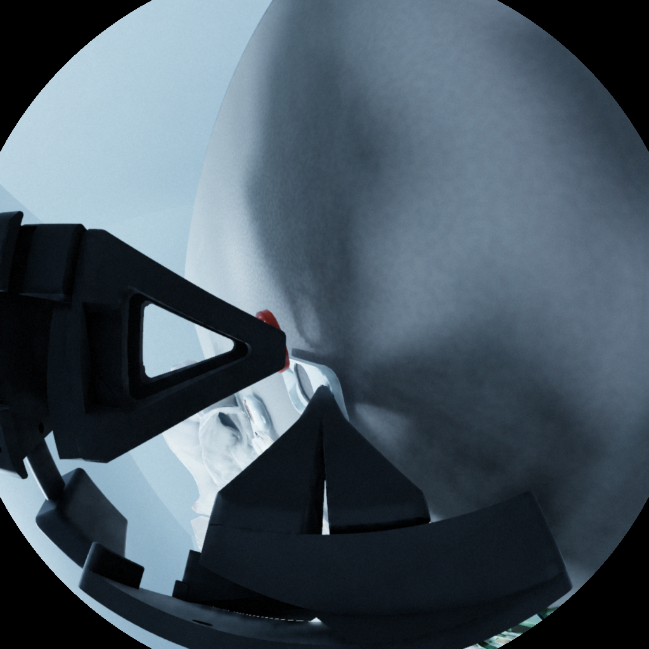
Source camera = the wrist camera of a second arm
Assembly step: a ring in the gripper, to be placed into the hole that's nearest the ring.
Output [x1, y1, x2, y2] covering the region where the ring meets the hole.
[80, 180, 450, 550]
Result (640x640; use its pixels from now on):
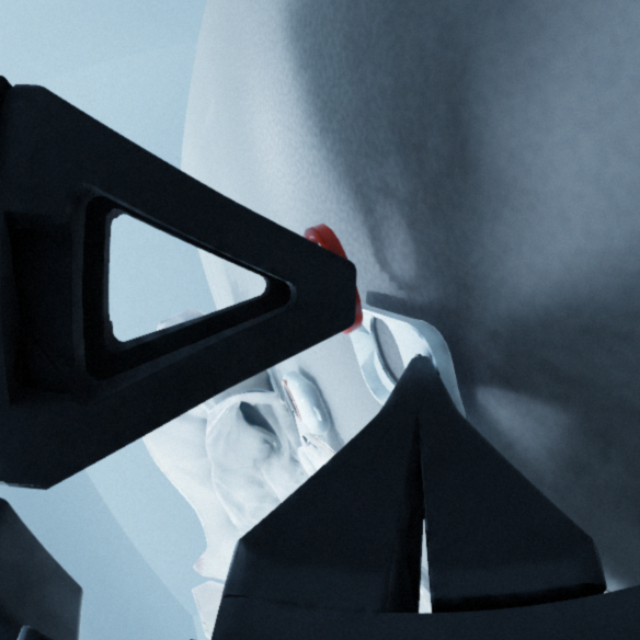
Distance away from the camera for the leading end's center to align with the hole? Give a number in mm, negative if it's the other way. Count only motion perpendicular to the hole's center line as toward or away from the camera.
+13.4
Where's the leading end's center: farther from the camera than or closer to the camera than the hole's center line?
closer
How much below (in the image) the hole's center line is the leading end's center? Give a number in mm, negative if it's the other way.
-28.7
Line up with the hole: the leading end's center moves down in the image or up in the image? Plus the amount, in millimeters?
down, 28.7 mm
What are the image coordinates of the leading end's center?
[338, 277]
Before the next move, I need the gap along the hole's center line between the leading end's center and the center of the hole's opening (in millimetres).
8.9 mm
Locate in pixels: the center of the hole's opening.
[393, 369]
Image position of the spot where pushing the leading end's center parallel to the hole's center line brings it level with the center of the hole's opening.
[368, 266]
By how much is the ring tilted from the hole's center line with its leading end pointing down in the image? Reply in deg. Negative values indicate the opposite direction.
-1
